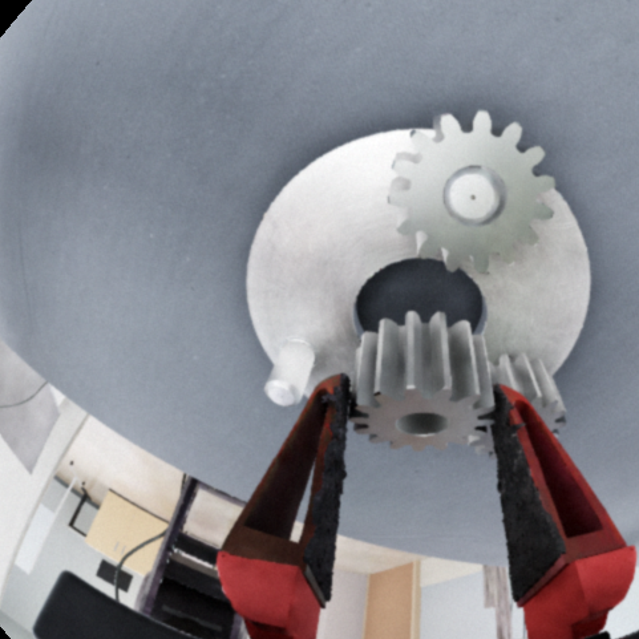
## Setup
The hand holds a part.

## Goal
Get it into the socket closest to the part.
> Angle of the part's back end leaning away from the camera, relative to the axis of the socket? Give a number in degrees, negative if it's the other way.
13

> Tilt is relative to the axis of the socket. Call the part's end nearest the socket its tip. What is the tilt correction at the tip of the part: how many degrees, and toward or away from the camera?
13° away from the camera

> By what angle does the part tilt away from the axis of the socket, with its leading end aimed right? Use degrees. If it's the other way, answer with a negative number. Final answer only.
1
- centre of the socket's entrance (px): (420, 320)
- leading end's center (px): (421, 355)
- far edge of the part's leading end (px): (422, 389)
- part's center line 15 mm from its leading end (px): (422, 395)
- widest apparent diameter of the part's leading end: 129 px
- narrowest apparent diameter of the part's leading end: 79 px
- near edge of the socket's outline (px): (417, 258)
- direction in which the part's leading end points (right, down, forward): [0.05, -0.75, 0.66]
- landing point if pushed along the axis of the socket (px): (420, 320)
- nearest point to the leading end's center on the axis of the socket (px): (421, 355)
